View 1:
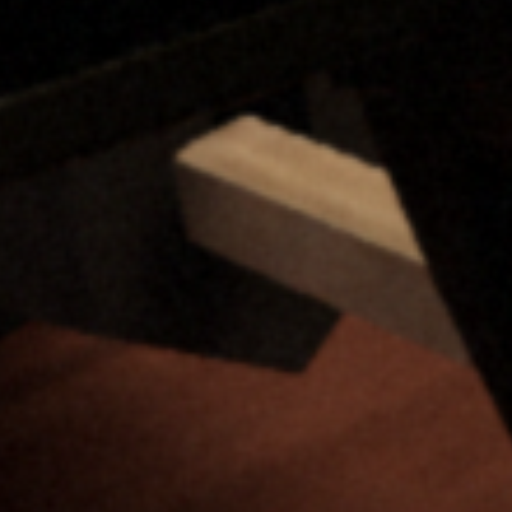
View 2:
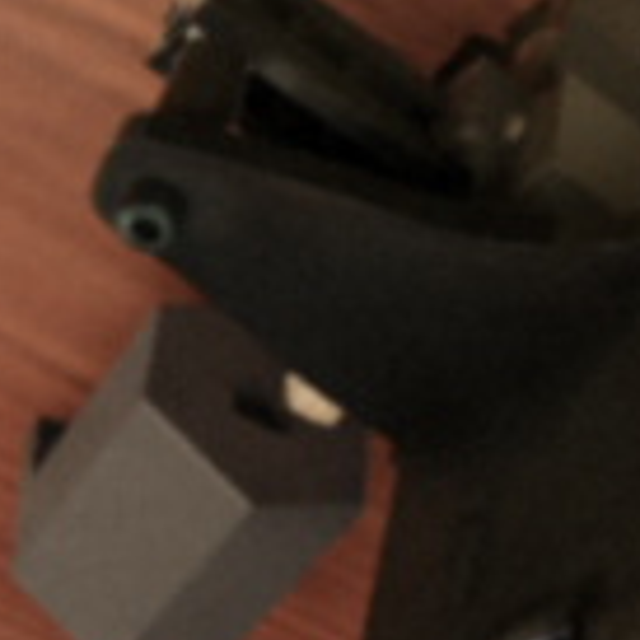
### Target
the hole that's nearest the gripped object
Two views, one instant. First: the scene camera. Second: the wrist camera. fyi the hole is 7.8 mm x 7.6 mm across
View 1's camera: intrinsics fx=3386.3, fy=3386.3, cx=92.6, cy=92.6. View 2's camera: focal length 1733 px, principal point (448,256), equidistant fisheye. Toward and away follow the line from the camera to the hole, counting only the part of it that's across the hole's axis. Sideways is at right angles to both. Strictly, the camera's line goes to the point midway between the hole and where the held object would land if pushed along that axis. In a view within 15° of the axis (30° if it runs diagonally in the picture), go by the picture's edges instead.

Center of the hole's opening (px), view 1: (259,108)
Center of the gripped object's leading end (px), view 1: (213,175)
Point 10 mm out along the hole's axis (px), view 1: (374,130)
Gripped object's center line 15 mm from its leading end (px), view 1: (376,243)
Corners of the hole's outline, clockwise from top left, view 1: (203,70), (295,29), (314,144), (223,187)
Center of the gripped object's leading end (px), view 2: (306,403)
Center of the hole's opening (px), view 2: (262,403)
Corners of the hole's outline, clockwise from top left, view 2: (238,369), (291,395), (287,437), (232,410)
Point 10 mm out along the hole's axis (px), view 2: (305,352)
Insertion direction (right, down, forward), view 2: [-0.57, 0.66, 0.50]
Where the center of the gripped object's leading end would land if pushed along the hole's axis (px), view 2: (301,409)
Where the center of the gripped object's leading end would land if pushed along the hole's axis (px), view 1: (201,173)
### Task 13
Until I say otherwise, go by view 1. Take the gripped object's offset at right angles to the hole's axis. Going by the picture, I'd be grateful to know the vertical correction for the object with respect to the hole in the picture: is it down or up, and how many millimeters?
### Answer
Up, 4.6 mm
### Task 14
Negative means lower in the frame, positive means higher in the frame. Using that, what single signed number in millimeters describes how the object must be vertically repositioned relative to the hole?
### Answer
+4.6 mm
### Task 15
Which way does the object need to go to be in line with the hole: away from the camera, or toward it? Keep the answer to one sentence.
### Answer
It needs to go away from the camera.
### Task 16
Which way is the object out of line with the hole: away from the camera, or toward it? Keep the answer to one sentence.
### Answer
It is out of line toward the camera.
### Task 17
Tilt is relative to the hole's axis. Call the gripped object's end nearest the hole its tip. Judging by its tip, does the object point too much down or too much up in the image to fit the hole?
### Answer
up
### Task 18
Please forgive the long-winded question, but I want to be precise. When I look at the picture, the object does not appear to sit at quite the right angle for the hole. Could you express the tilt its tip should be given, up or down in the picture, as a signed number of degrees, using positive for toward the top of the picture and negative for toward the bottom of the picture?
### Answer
-7°
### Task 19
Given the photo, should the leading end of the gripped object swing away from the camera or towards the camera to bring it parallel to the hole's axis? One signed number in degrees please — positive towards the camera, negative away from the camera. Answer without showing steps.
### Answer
+2
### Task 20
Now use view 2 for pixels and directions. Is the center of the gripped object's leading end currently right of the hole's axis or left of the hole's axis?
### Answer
Right
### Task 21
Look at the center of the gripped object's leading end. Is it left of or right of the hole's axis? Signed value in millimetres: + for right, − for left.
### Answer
+4.1
